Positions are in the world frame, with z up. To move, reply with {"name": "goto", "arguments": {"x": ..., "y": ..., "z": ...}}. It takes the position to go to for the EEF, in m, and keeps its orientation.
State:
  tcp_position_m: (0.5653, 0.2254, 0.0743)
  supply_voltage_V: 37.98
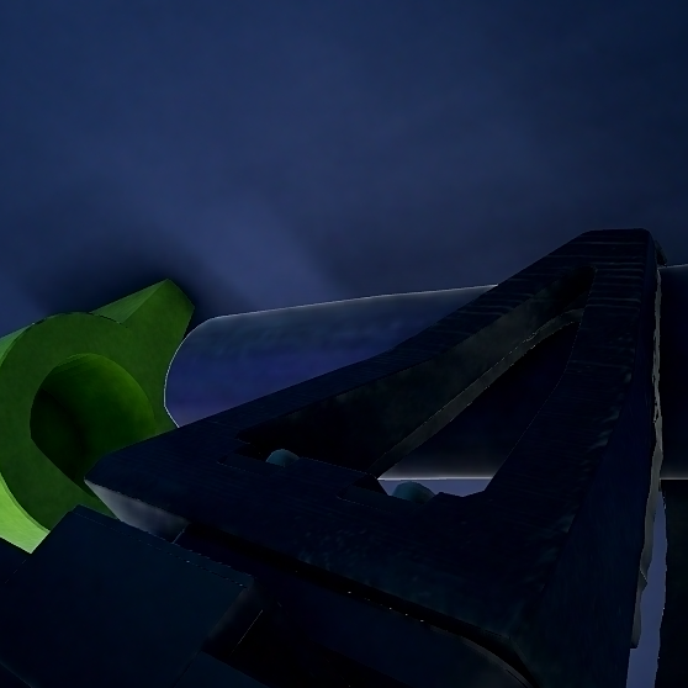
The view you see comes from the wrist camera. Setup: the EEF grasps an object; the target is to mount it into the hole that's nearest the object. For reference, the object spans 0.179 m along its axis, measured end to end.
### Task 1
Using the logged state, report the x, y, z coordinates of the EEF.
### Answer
(0.5653, 0.2254, 0.0743)
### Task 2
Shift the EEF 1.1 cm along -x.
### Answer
{"name": "goto", "arguments": {"x": 0.5543, "y": 0.2254, "z": 0.0743}}
